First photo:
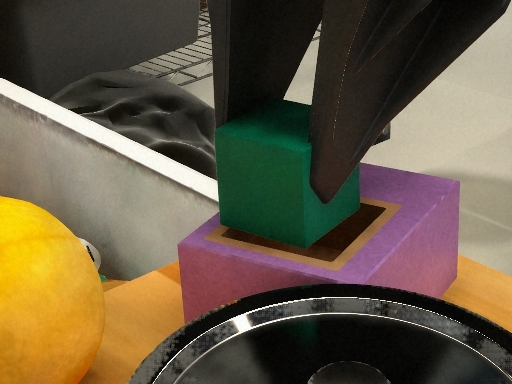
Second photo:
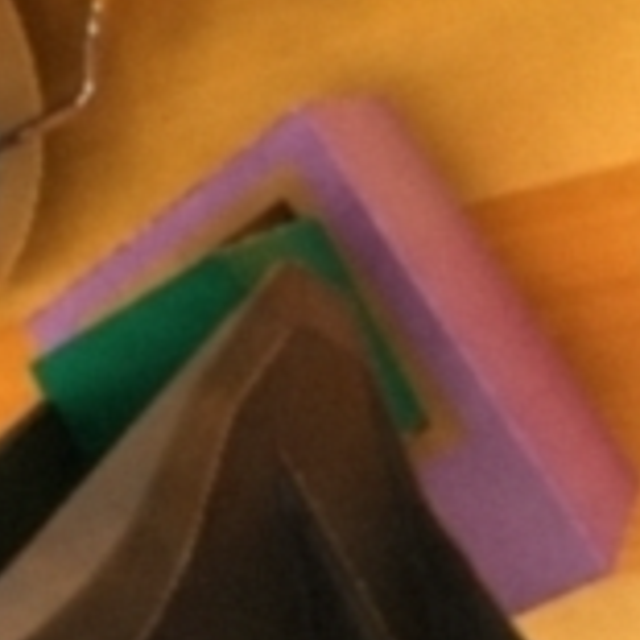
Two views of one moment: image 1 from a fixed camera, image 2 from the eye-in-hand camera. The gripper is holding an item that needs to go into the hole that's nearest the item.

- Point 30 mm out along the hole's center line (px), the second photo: [144, 446]
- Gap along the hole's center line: 0.5 mm
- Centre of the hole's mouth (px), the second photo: [258, 375]
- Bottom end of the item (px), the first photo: [290, 217]
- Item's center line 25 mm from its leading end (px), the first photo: [287, 135]
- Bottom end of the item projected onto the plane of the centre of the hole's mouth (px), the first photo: [290, 218]
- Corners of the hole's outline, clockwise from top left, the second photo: [103, 331], [284, 195], [434, 425], [236, 539]
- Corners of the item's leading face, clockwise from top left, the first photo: [219, 225], [277, 187], [361, 209], [305, 250]
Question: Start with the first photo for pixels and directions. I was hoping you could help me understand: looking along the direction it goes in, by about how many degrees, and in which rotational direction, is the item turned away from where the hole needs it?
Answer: 5.1° clockwise
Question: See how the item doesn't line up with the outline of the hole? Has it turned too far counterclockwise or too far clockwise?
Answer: clockwise
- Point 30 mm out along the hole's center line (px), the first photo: [301, 123]
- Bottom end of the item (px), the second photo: [282, 360]
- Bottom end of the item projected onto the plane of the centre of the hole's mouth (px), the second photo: [284, 359]
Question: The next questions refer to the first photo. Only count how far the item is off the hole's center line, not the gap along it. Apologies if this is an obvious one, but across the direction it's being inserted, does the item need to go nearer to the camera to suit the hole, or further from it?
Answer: nearer
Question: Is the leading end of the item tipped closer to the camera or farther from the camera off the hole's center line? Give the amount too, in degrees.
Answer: Closer, 0.6°
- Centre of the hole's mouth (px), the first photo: [304, 221]
